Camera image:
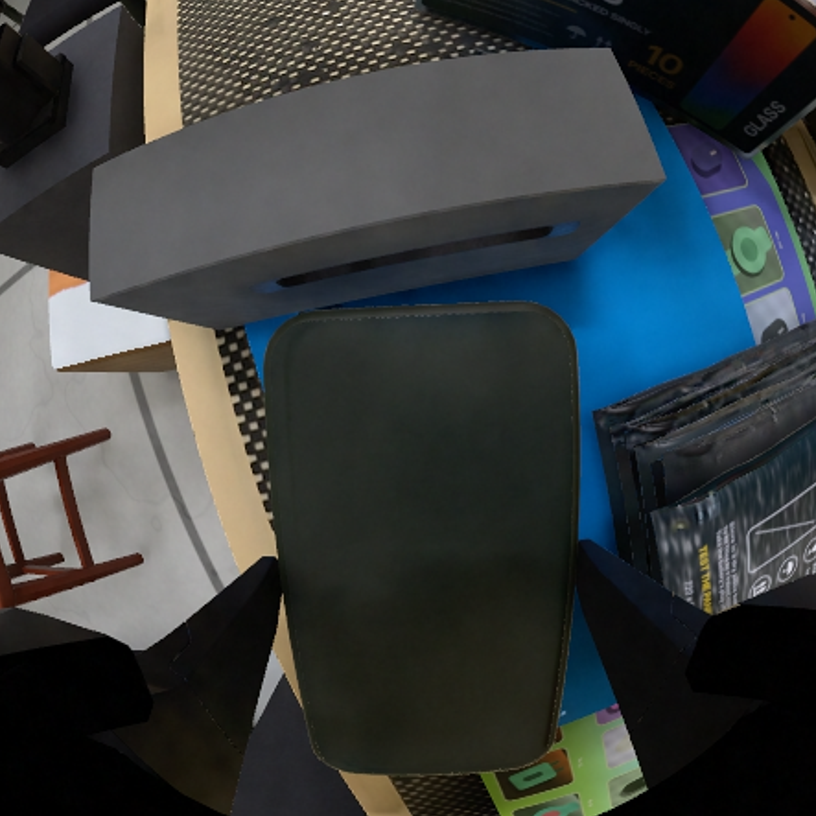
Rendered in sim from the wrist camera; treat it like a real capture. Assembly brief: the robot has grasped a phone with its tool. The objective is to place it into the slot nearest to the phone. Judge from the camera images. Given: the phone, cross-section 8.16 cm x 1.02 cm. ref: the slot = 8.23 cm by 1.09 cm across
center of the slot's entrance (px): (414, 255)
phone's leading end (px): (417, 305)
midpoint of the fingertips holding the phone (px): (419, 570)
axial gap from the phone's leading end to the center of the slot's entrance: 16.4 mm
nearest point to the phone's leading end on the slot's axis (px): (425, 310)
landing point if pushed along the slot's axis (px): (405, 245)

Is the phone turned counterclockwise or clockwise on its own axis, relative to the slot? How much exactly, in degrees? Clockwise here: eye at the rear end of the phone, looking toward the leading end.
clockwise, 1°

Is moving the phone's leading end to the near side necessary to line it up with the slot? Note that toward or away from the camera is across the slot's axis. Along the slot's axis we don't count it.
no

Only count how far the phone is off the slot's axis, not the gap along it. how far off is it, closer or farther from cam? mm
closer, 10.6 mm

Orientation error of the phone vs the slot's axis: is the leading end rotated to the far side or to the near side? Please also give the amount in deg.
near side, 1°

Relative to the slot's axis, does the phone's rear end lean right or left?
left

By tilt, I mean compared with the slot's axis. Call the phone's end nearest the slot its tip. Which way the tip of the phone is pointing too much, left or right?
It points too much to the right.

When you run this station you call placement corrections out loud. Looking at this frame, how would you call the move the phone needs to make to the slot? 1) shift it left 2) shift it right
2

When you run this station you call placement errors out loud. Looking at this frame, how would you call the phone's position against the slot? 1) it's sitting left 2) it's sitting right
1
